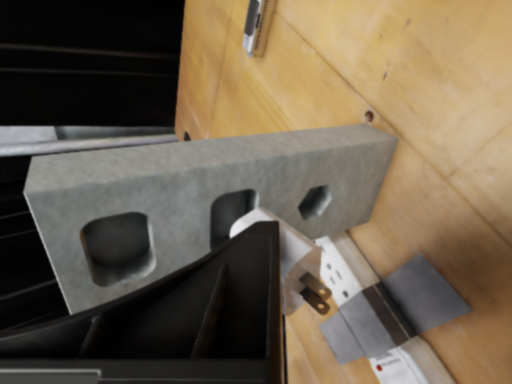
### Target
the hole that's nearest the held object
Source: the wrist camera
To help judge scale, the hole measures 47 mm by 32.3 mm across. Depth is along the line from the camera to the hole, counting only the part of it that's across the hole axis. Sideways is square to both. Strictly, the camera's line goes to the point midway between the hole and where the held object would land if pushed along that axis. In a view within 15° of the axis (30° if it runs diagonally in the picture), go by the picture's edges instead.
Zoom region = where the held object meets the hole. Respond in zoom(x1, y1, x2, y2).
zoom(100, 60, 350, 310)
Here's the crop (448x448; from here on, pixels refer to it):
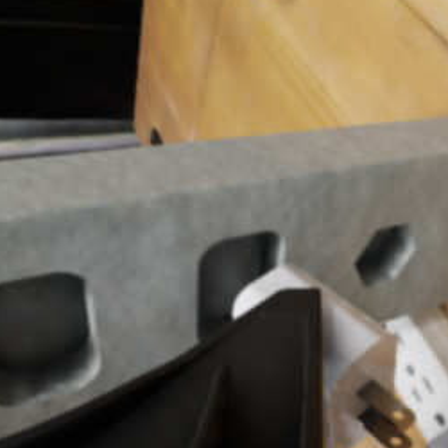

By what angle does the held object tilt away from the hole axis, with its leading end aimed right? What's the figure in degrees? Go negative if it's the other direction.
-10

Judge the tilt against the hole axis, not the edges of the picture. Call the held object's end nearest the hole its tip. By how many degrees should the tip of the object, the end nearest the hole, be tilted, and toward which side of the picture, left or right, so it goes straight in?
10° to the right

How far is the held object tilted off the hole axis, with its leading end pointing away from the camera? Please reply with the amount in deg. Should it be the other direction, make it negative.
-5

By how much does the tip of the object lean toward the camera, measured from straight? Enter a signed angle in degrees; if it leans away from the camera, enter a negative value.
5°

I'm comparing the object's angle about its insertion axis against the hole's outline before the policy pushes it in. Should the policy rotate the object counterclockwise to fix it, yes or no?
No.

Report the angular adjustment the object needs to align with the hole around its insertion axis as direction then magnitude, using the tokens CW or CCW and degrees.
CW 13

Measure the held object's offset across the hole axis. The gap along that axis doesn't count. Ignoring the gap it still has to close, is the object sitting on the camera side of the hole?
No

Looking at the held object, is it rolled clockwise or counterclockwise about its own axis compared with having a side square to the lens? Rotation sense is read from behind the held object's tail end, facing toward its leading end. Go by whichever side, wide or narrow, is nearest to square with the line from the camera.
Clockwise

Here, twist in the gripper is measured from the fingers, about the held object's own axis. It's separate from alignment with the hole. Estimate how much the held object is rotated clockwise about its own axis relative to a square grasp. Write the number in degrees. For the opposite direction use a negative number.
1

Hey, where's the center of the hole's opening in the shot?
(241,292)

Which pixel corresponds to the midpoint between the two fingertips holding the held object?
(304,341)

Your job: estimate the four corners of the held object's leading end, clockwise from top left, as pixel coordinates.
(228,297), (297,254), (305,339), (246,382)

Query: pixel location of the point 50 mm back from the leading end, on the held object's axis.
(387,420)

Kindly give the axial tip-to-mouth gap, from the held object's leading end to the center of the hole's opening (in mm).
16.1 mm

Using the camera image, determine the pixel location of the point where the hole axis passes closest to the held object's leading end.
(261,320)

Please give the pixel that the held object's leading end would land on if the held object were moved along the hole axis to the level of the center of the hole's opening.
(249,293)

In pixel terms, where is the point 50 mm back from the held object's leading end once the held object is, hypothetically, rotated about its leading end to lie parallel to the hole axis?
(360,438)
